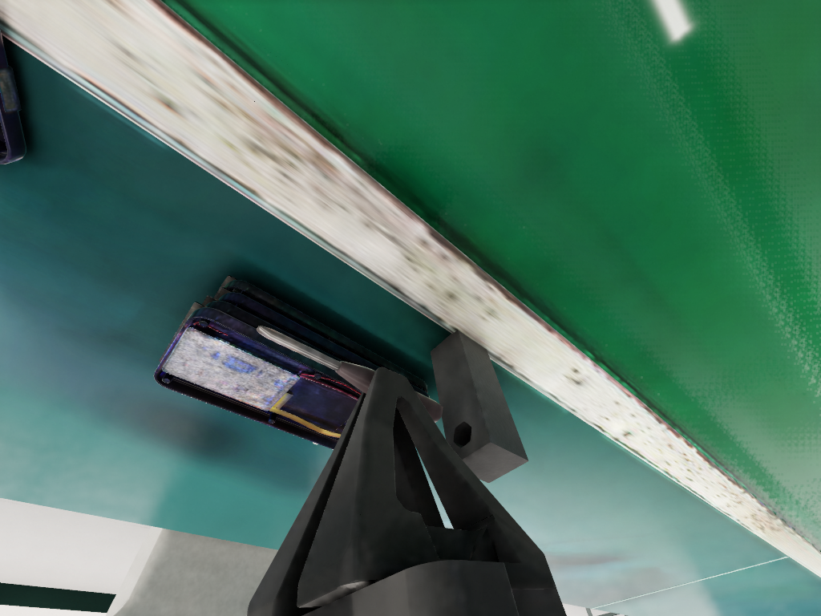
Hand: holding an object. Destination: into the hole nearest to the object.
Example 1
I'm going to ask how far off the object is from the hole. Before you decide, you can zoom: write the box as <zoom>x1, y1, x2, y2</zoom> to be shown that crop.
<zoom>400, 370, 500, 470</zoom>
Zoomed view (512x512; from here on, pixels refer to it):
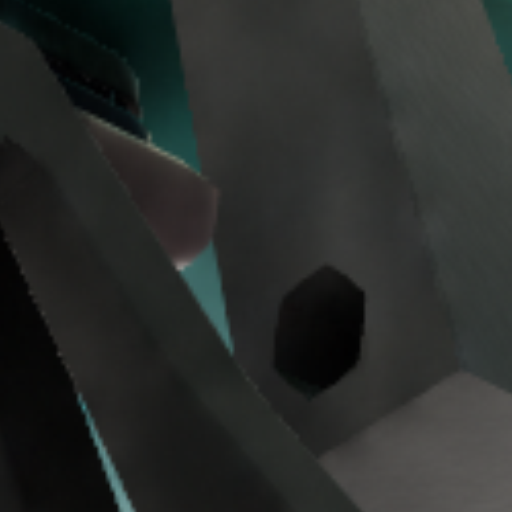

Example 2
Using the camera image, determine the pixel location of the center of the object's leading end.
[192, 225]

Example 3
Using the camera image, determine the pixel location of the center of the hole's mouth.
[318, 330]

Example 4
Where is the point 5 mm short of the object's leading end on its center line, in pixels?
[151, 206]

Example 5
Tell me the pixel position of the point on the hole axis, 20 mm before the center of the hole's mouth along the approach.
[156, 252]

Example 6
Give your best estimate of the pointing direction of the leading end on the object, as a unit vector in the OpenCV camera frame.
[0.76, 0.49, 0.43]

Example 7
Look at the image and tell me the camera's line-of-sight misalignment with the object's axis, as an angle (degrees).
52 degrees

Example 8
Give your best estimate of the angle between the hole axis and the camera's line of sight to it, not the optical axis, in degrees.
46 degrees

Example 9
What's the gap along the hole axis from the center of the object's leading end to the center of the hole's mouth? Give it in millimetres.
12.5 mm

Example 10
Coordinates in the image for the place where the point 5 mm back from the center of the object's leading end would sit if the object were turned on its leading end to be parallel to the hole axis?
[152, 205]

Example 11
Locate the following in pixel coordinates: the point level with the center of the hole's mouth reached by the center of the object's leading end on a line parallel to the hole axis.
[288, 273]

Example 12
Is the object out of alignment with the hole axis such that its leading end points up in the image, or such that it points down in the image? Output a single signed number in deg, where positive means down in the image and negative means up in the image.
-1

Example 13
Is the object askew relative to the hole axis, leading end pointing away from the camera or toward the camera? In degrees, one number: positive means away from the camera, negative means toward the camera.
-1

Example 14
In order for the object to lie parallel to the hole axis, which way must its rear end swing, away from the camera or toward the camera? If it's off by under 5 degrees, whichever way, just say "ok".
ok

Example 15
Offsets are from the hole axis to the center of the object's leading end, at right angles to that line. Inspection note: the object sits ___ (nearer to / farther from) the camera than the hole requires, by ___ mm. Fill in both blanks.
Farther from, 6.4 mm

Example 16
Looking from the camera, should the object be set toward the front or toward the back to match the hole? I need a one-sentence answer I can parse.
It should be set toward the front.
